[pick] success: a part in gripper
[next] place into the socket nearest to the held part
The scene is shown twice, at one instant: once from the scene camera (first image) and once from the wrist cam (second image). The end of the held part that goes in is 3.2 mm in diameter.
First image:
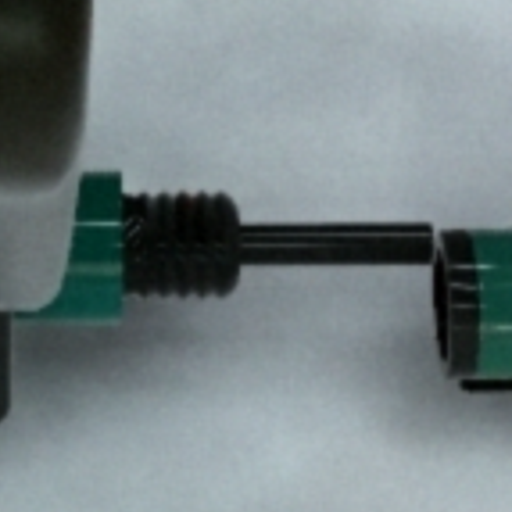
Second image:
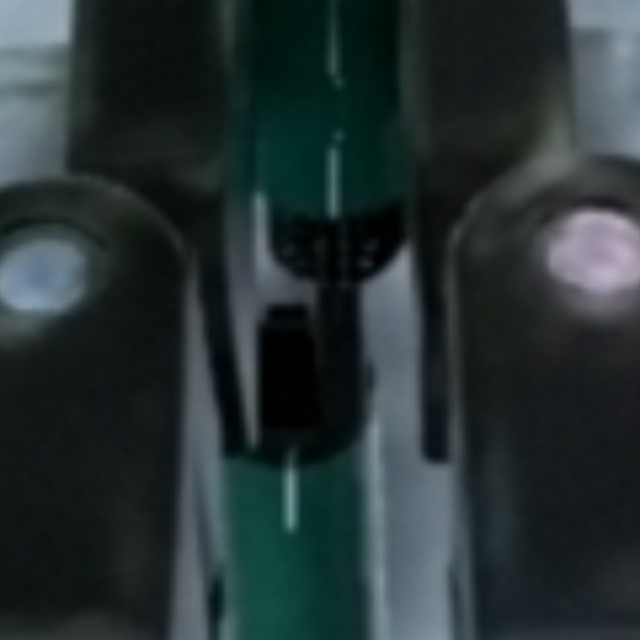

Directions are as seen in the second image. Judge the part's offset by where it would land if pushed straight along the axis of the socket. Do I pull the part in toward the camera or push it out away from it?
Push it out away from the camera, 3 mm.
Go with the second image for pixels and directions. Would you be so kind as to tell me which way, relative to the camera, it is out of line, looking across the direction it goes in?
Toward the camera
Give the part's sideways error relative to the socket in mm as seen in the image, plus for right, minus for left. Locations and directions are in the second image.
+3 mm
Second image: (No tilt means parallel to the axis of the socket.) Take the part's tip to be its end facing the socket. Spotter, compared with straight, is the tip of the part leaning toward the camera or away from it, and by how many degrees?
Away from the camera, 4°
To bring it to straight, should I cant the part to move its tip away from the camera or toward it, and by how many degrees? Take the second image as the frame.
Tip toward the camera, 4°
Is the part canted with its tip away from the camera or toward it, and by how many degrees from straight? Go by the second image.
Tip away from the camera, 4°
